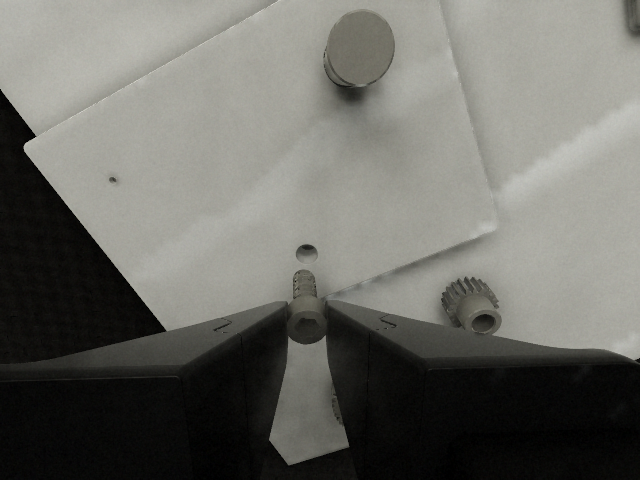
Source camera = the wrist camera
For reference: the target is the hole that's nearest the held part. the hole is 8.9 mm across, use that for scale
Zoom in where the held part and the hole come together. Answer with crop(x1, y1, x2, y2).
crop(230, 220, 360, 350)
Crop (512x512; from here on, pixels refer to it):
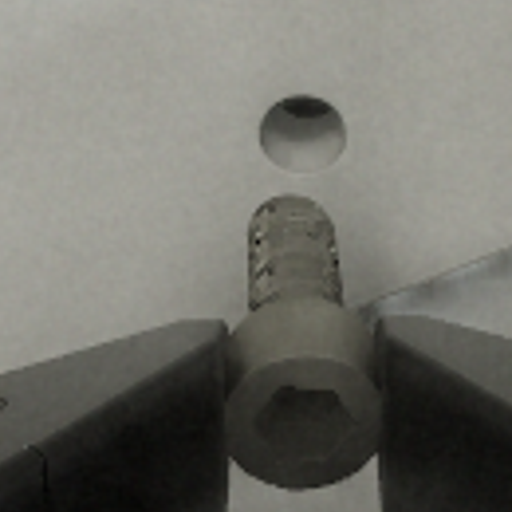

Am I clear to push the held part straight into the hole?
Not yet. Tilt the held part's tail end 4° left, pivoting on its leading end. Move the held part 1.8 mm closer to the camera. Then guide it straight in.

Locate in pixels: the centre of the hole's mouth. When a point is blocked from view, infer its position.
[302, 136]

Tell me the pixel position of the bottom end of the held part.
[291, 232]

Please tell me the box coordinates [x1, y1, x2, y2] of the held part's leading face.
[247, 194, 334, 269]

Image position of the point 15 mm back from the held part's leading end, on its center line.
[297, 323]

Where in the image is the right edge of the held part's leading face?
[335, 233]

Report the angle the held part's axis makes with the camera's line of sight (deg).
31

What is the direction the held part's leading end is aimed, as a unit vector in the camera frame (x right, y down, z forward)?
[-0.08, -0.41, 0.91]

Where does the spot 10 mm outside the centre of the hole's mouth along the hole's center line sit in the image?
[299, 182]

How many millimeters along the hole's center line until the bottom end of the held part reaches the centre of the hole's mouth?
16.6 mm

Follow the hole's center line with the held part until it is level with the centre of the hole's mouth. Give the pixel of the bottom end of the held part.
[297, 151]

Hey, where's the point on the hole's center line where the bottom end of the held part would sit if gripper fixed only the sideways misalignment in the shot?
[296, 215]

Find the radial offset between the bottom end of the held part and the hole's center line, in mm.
1.9
